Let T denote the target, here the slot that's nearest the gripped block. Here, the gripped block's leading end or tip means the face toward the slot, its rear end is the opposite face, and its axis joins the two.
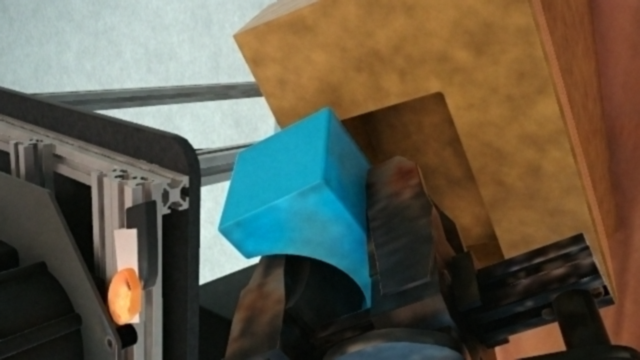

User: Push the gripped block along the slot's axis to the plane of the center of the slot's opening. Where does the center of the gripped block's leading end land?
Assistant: (354, 180)
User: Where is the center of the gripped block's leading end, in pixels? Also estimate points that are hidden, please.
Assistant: (343, 207)
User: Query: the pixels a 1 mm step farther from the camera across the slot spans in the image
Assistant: 2.8
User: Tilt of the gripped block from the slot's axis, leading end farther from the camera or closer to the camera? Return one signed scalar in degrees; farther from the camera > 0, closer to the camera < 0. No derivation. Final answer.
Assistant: -3
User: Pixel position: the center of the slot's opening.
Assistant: (426, 199)
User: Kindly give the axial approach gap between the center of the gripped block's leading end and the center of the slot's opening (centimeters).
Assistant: 1.44 cm
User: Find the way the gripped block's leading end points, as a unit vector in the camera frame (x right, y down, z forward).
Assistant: [0.05, -0.63, 0.77]
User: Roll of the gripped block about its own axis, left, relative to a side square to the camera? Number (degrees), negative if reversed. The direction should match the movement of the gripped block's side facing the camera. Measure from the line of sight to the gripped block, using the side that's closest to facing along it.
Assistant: 32
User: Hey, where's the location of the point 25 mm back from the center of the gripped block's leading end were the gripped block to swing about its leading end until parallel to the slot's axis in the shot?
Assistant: (318, 264)
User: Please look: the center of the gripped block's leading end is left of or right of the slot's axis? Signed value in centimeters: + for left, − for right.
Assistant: 2.20
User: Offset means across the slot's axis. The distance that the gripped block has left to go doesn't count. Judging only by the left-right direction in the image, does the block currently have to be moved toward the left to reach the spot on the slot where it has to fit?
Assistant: No
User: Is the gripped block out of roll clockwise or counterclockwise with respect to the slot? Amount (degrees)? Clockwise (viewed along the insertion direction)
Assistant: Counterclockwise, 6°
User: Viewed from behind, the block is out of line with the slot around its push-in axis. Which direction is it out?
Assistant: Counterclockwise
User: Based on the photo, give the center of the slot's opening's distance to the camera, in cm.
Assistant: 17.8 cm
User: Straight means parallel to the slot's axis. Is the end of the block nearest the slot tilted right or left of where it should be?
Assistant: left
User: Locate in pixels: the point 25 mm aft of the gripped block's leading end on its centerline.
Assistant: (340, 274)
